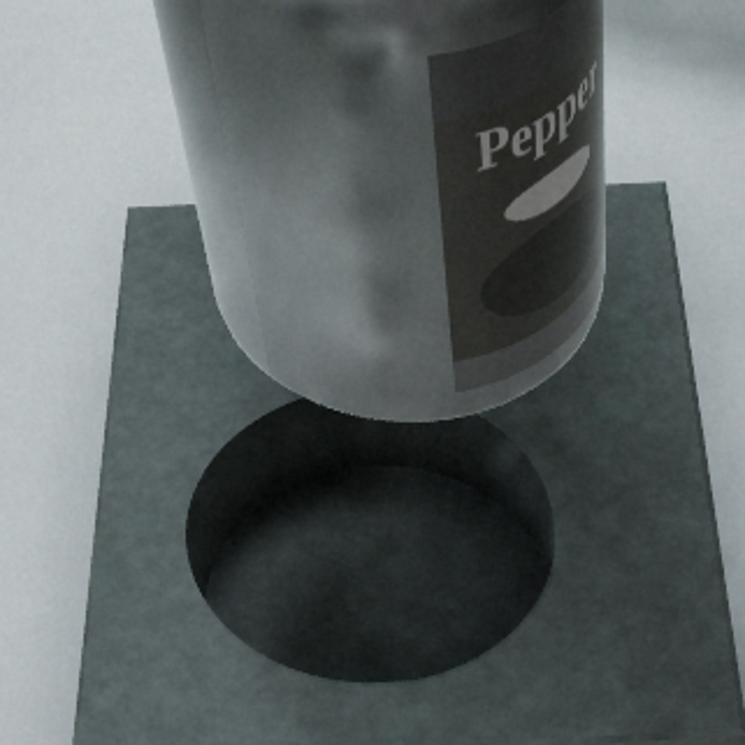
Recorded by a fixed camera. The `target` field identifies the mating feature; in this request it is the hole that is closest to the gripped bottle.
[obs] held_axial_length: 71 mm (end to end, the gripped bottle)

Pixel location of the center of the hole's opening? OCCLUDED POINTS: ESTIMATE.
[371, 526]
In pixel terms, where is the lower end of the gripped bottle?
[409, 282]
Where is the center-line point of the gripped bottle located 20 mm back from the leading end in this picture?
[398, 141]
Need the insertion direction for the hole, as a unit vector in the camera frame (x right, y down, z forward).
[0.01, 0.61, 0.80]
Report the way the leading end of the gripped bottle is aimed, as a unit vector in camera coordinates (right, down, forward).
[0.00, 0.60, 0.80]
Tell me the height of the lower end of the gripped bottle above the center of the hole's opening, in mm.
27.8
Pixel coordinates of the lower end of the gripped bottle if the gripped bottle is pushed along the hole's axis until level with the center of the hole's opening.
[424, 447]
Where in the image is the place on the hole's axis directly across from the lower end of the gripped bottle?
[350, 363]
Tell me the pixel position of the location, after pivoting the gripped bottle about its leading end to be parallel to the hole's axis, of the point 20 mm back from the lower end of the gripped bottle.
[396, 140]
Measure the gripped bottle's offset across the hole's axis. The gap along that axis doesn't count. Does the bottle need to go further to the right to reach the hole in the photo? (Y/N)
N
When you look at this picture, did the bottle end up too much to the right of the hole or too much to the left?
right
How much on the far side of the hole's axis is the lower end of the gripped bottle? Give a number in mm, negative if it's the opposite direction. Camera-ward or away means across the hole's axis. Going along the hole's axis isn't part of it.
11.3
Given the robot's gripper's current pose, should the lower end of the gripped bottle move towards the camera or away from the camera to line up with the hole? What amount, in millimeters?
11.3 mm towards
